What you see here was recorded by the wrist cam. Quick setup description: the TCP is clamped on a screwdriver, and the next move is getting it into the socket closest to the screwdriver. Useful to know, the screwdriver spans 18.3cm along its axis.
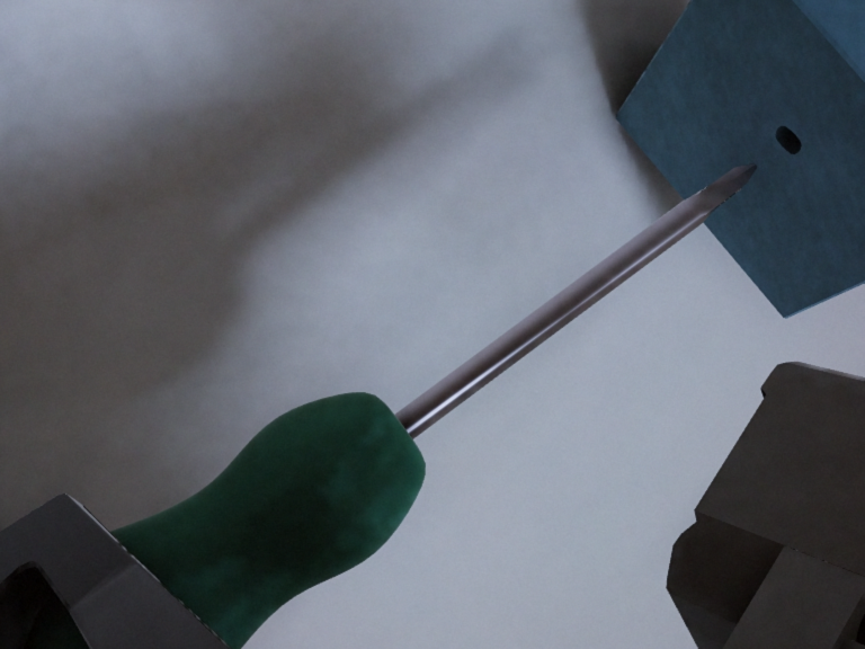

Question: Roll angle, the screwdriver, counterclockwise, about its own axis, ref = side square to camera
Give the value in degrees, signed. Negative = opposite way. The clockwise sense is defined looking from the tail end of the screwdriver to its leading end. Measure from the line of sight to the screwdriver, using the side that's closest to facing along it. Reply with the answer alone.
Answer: 4

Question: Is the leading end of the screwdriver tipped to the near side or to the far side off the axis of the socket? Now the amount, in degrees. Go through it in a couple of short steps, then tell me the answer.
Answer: Leading end at [755, 165]
50 mm back along its center line: [523, 337]
If it were straight, that would be at [530, 342]
The difference has a component of 2.6 px to the far side
At about 1.46 px/mm, that's 2.6 / 1.46 = 1.8 mm
Its tail end leans asin(1.8 / 50) = 2° that way, so its leading end points to the near side
=> Near side, 2°

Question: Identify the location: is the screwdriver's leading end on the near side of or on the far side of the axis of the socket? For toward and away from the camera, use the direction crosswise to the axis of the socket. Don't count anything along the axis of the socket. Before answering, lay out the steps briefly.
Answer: Leading end at [755, 165], socket at [788, 140]
Gap along the axis ≈ 10.2 mm
Pushed straight in, it lands at [798, 131]
Its miss has a component of 13.5 px to the near side
Scale that way ≈ 3.28 px/mm
Offset = 13.5 / 3.28 = 4.1 mm
=> Near side

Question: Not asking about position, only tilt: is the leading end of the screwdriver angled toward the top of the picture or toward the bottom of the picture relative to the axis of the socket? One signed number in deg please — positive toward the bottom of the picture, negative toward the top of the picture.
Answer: 2

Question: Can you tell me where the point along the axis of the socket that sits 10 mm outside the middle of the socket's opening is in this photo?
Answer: [746, 172]

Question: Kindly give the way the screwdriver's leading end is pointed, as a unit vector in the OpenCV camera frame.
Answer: [0.80, -0.58, 0.14]

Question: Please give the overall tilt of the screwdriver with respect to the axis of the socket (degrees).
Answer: 3°
